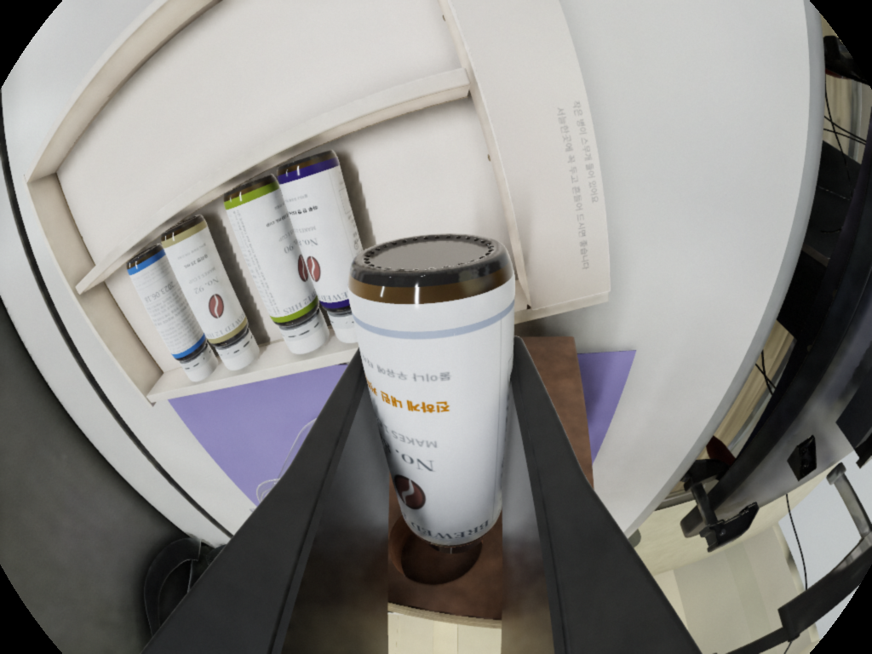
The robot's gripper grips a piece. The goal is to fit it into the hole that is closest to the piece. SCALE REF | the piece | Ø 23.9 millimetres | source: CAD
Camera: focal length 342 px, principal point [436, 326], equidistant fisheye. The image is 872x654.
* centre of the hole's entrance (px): [434, 540]
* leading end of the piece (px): [453, 524]
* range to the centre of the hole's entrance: 10.5 cm
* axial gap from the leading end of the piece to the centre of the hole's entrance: 11.4 mm
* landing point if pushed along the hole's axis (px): [458, 538]
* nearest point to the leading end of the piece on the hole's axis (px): [427, 526]
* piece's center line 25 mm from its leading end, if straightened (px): [439, 478]
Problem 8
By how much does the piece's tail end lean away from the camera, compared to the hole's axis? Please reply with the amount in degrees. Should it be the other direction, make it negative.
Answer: 5
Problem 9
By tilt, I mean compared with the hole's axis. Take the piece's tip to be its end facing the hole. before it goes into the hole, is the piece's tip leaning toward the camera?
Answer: yes
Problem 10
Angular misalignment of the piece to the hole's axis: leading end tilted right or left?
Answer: left
